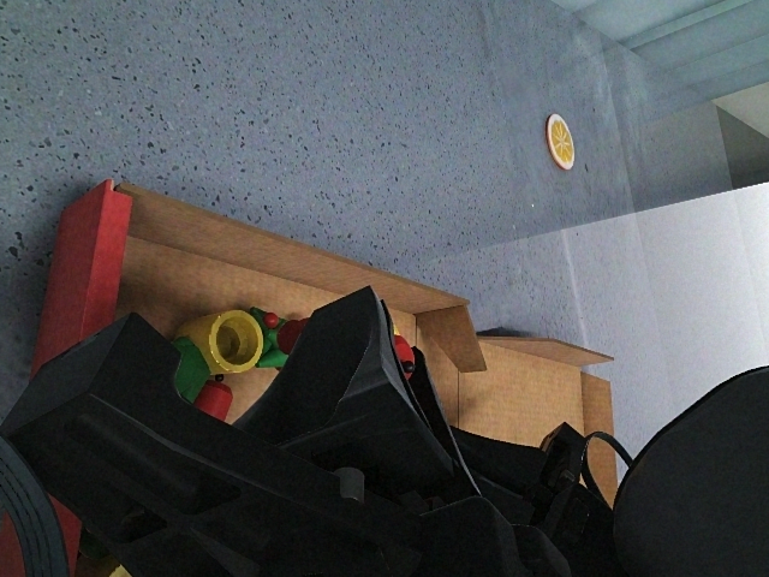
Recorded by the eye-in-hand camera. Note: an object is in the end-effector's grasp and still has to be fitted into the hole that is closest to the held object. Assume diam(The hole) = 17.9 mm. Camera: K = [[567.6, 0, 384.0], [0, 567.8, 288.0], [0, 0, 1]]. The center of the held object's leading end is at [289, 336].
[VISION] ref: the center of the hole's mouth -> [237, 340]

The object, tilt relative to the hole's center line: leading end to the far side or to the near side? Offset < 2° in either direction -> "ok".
far side
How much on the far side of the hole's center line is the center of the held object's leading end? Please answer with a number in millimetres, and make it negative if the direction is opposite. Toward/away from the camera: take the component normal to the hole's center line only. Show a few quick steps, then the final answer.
Leading end at [289, 336], hole at [237, 340]
Gap along the axis ≈ 32.2 mm
Pushed straight in, it lands at [236, 345]
Its miss has a component of 1.6 px to the near side
Scale that way ≈ 2.25 px/mm
Offset = 1.6 / 2.25 = 0.7 mm
So: -0.7
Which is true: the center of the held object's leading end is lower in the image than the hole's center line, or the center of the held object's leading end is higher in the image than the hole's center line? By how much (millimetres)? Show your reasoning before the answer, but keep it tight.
Leading end at [289, 336], hole at [237, 340]
Gap along the axis ≈ 32.2 mm
Pushed straight in, it lands at [236, 345]
Its miss has a component of 4.2 px toward the bottom of the picture
Scale that way ≈ 2.62 px/mm
Offset = 4.2 / 2.62 = 1.6 mm
So: lower, 1.6 mm
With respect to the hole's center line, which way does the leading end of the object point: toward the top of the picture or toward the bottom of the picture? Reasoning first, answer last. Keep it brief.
Leading end at [289, 336]
50 mm back along its center line: [392, 362]
If it were straight, that would be at [399, 319]
The difference has a component of 40.9 px toward the bottom of the picture
At about 3.53 px/mm, that's 40.9 / 3.53 = 11.6 mm
Its back end leans asin(11.6 / 50) = 13° that way, so its leading end points toward the top of the picture
So: up
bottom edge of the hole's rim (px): [241, 364]
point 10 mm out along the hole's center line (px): [253, 338]
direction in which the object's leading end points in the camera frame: [-0.70, -0.09, 0.71]
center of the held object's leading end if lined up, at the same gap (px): [290, 331]
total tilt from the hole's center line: 14°
